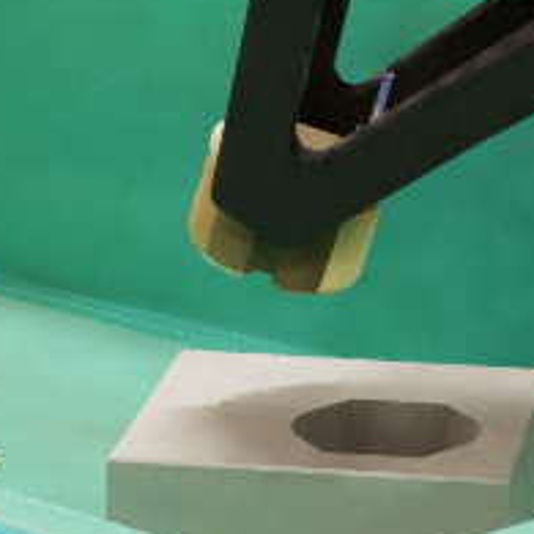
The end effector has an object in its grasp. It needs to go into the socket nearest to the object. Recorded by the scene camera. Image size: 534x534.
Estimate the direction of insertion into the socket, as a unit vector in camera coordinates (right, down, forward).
[-0.01, 0.96, 0.26]

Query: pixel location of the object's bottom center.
x=268, y=263

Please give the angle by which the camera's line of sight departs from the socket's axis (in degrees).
74.3°

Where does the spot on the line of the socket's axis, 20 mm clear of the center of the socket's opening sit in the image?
x=389, y=297

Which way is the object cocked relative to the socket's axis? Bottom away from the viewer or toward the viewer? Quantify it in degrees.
away, 6.5°

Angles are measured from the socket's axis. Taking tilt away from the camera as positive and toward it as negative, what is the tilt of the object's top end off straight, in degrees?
-6.5°

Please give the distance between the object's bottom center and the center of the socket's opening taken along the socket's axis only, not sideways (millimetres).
23.7 mm

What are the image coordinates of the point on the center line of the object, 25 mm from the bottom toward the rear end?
x=317, y=110

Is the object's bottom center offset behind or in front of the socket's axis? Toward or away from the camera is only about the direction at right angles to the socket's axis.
behind

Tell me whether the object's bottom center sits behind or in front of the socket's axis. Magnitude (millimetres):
behind, 4.1 mm

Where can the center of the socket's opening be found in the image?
x=386, y=427

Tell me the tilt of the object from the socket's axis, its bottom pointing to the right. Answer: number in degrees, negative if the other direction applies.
-15.6

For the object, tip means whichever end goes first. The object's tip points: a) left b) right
a
